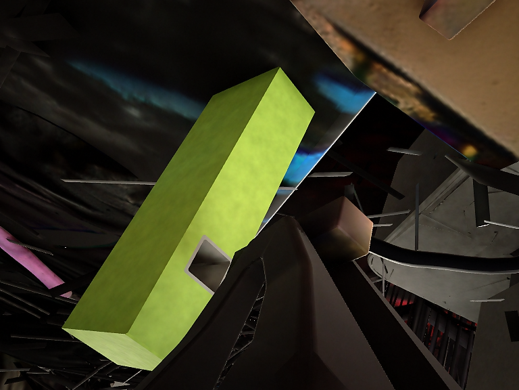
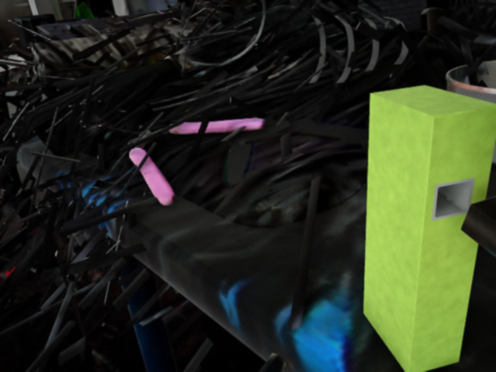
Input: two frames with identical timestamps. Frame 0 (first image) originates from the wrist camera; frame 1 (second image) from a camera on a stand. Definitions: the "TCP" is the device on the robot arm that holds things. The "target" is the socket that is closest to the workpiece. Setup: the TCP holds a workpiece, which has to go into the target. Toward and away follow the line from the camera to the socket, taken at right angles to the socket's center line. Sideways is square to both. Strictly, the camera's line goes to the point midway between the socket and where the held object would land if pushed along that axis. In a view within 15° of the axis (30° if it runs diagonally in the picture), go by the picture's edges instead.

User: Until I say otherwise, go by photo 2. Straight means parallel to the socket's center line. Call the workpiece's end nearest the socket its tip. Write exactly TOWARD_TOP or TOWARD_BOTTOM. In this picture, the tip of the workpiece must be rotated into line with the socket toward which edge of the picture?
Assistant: TOWARD_BOTTOM
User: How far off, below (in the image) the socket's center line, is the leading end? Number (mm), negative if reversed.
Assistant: -1
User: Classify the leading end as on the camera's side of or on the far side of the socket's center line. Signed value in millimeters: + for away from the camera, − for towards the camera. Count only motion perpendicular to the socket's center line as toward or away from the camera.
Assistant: -3
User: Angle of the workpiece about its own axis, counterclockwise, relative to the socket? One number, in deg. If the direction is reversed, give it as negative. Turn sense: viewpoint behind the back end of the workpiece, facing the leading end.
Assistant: -2
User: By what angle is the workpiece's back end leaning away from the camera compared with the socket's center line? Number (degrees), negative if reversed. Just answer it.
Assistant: 15
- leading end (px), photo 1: (243, 276)
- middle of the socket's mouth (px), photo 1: (210, 266)
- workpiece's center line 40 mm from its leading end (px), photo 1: (355, 224)
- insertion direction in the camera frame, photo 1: [-0.69, 0.14, 0.71]
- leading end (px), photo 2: (478, 212)
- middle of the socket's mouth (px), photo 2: (453, 199)
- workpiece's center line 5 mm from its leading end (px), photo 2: (492, 222)
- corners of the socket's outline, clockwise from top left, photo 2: (438, 187), (471, 180), (467, 211), (434, 217)
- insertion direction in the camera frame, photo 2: [-0.22, -0.38, 0.90]
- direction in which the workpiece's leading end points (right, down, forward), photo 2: [-0.38, -0.53, 0.75]
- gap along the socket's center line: 14 mm
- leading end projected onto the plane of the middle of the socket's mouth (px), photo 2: (447, 193)
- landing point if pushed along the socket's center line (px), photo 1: (211, 277)
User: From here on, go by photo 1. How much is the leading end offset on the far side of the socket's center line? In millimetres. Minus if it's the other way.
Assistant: 0
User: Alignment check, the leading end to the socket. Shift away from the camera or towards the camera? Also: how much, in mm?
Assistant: 0 mm
